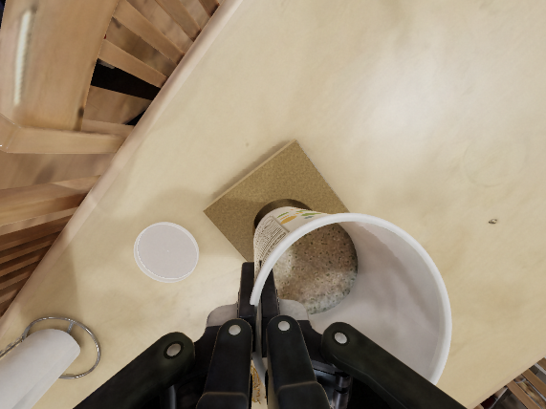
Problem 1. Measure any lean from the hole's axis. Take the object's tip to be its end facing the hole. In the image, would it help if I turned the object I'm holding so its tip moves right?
Yes
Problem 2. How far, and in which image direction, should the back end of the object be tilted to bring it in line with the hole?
7° to the left
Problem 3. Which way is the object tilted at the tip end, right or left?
Left
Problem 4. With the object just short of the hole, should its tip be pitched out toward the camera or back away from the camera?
Out toward the camera
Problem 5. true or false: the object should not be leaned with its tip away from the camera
true
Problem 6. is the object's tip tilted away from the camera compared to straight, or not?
yes
